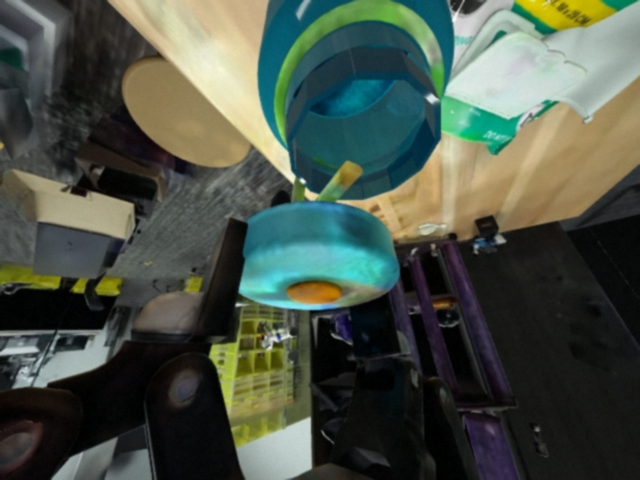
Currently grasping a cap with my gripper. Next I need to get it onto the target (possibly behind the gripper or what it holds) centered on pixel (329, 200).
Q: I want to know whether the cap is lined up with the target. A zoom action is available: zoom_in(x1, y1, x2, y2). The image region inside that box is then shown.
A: zoom_in(200, 90, 430, 320)
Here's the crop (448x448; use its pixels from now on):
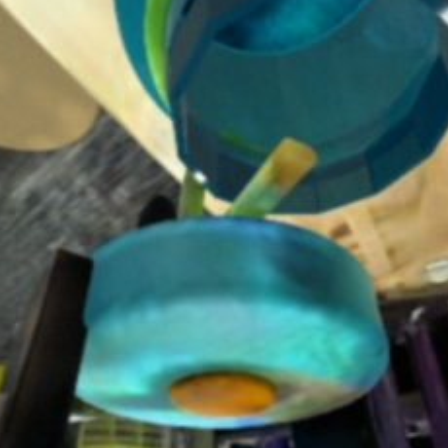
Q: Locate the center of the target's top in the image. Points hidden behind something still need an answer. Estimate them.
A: (252, 214)
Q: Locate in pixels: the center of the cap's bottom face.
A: (222, 317)
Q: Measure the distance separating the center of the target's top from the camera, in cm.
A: 10.7 cm
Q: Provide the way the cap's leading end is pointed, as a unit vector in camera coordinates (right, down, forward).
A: [-0.03, -0.83, 0.56]
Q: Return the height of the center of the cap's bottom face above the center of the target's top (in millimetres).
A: 28.6 mm
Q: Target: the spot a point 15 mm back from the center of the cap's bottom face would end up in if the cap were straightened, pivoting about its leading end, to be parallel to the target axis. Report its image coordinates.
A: (224, 380)
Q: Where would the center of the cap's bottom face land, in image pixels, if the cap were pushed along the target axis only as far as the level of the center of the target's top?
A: (219, 218)
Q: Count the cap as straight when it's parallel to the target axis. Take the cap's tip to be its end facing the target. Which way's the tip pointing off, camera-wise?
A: Away from the camera.
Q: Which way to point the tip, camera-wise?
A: Toward the camera.
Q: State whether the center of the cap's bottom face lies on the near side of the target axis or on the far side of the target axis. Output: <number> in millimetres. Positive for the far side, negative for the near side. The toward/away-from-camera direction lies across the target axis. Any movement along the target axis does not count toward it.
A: 1.0
